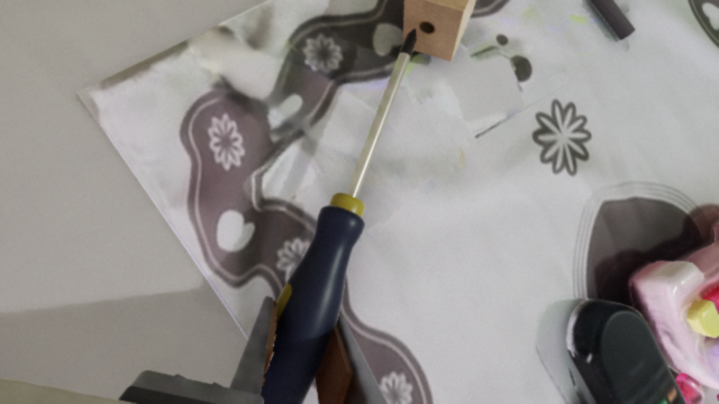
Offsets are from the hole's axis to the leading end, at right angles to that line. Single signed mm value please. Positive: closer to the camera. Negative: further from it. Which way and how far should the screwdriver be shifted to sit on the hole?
-3
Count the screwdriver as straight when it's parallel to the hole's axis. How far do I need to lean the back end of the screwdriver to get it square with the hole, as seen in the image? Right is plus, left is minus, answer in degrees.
-3°
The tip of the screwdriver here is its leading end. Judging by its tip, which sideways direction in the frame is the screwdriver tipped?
Left
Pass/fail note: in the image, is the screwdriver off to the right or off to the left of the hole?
Off to the left
